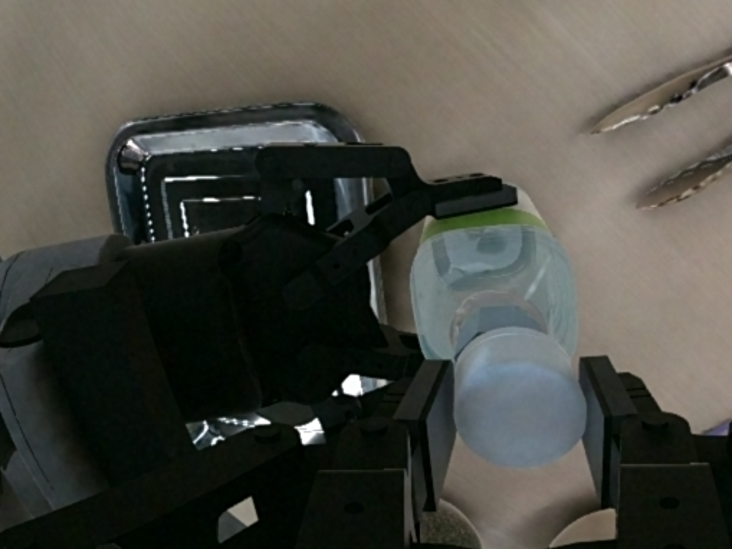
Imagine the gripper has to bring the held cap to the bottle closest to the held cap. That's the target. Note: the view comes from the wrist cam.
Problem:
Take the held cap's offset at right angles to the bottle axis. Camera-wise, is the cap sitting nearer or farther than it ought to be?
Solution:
nearer
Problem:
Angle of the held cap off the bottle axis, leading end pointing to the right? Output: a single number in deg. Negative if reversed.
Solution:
1
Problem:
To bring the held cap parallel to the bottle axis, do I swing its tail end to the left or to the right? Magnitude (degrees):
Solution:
1 deg right
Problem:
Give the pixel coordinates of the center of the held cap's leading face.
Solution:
(514, 379)
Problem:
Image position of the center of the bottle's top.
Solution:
(500, 370)
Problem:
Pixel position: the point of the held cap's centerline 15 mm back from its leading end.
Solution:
(513, 410)
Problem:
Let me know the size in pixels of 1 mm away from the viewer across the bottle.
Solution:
2.9
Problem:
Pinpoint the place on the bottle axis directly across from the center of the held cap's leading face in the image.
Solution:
(499, 391)
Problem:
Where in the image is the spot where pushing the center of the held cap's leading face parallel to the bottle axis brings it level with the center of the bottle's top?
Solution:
(513, 359)
